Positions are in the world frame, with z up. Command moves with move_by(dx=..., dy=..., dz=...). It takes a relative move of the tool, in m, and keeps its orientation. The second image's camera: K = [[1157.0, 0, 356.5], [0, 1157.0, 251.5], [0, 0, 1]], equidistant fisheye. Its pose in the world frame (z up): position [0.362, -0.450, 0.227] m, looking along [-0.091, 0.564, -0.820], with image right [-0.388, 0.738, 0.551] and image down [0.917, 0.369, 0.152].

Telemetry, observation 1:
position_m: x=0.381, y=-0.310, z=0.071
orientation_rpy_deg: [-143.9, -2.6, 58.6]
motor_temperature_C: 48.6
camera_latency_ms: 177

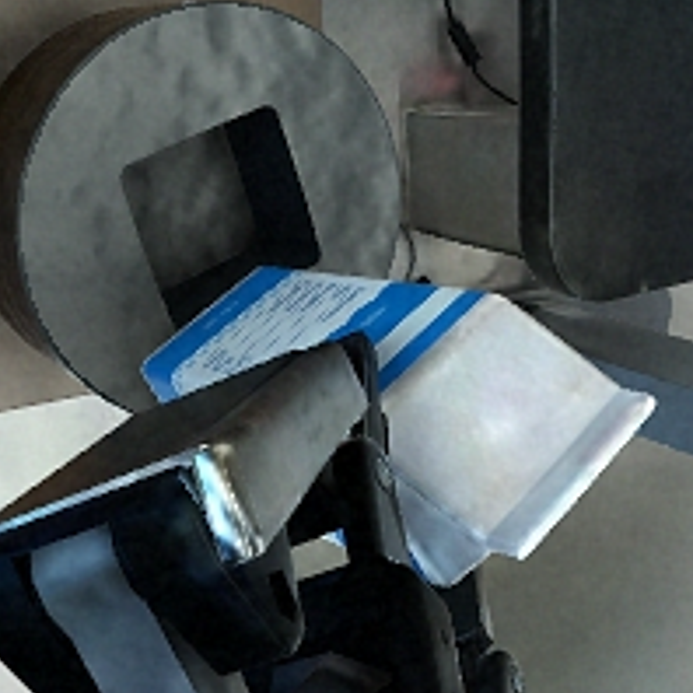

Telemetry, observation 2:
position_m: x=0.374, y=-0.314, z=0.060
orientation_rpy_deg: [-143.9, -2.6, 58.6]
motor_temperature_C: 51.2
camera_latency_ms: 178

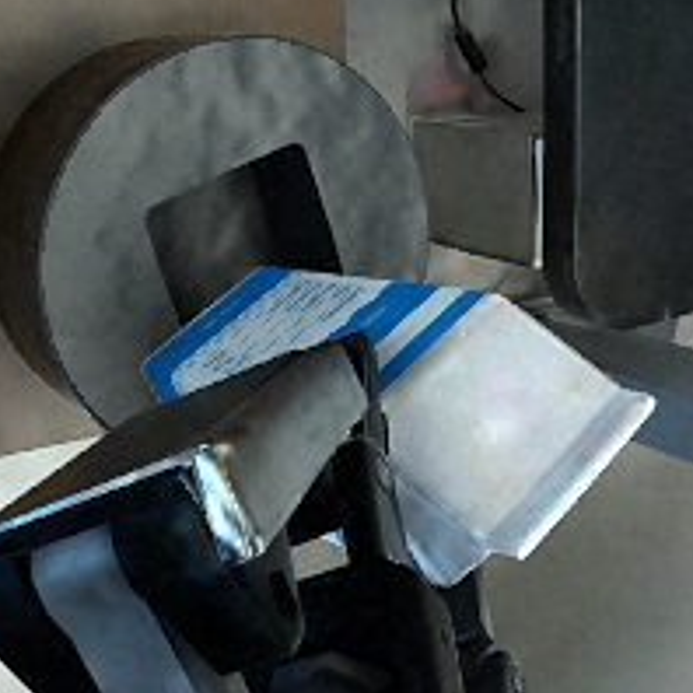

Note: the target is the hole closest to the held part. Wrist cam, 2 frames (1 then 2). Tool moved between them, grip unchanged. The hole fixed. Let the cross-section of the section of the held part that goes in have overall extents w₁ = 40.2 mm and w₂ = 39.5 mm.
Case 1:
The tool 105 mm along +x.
move_by(dx=0.105, dy=0.000, dz=0.000)
